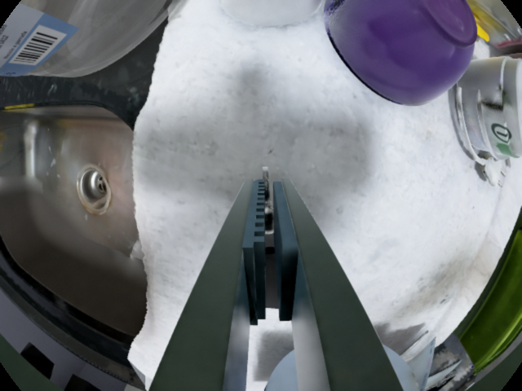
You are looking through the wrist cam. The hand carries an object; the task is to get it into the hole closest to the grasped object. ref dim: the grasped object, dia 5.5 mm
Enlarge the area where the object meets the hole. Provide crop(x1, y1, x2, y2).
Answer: crop(220, 130, 360, 270)
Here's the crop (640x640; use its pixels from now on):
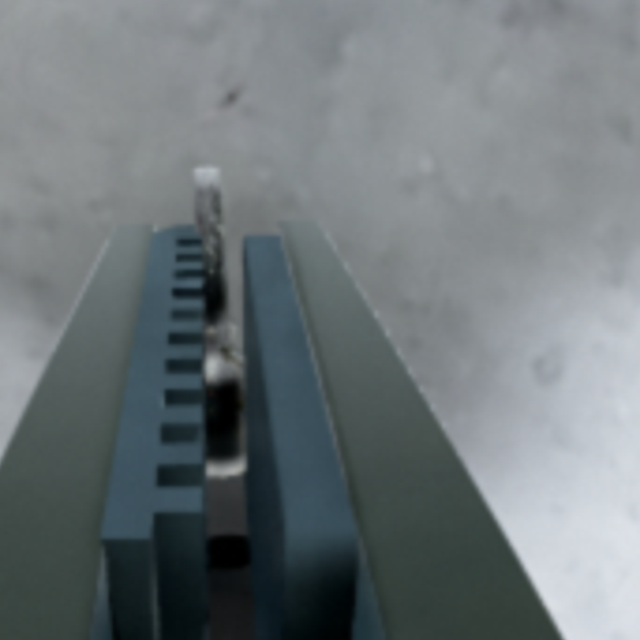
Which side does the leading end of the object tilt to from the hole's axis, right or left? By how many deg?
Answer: left, 0.4 degrees
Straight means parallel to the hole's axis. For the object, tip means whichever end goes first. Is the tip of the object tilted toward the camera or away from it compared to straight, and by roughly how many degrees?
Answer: Away from the camera, 2.6°
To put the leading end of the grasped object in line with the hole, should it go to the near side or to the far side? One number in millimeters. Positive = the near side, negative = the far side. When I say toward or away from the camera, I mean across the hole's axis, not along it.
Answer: 2
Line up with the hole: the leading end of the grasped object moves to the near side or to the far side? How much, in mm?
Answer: near side, 2 mm
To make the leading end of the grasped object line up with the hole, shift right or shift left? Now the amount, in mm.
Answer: 0 mm
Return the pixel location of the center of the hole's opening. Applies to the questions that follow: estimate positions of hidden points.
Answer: (227, 551)
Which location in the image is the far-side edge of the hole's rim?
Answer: (226, 534)
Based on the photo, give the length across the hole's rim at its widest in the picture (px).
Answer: 73 px
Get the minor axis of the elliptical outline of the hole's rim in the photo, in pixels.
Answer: 36 px
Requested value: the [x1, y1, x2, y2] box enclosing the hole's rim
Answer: [190, 534, 263, 570]
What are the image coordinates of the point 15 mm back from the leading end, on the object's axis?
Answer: (213, 308)
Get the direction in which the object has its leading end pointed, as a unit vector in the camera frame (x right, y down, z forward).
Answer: [0.05, 0.95, 0.30]
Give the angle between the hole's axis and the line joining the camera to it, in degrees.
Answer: 60.1 degrees
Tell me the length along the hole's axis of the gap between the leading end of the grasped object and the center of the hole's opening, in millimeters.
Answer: 7 mm
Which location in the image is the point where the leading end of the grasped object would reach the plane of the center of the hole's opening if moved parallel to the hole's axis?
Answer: (224, 541)
